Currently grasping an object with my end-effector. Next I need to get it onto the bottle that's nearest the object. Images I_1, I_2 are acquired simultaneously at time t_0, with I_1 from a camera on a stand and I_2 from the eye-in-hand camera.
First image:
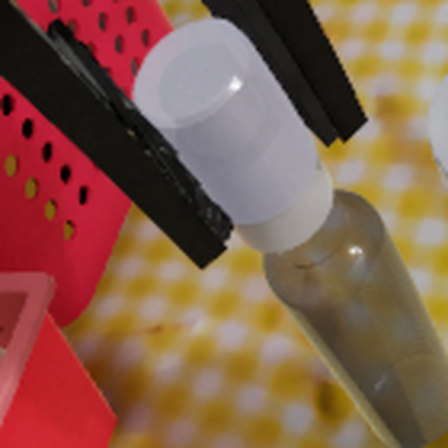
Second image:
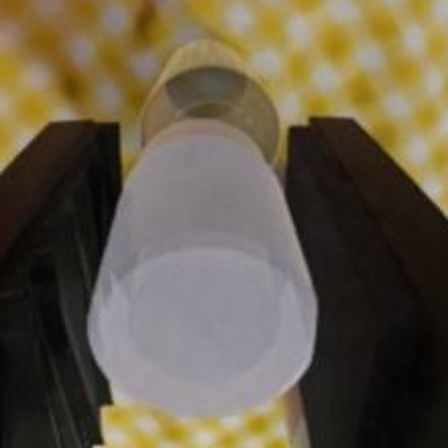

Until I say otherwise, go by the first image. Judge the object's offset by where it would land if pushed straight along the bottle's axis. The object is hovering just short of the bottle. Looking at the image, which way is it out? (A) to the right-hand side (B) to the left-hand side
B
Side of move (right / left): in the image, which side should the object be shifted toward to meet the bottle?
Right
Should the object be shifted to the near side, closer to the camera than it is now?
No
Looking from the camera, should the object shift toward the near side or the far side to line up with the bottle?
Far side
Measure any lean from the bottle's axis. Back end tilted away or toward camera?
toward
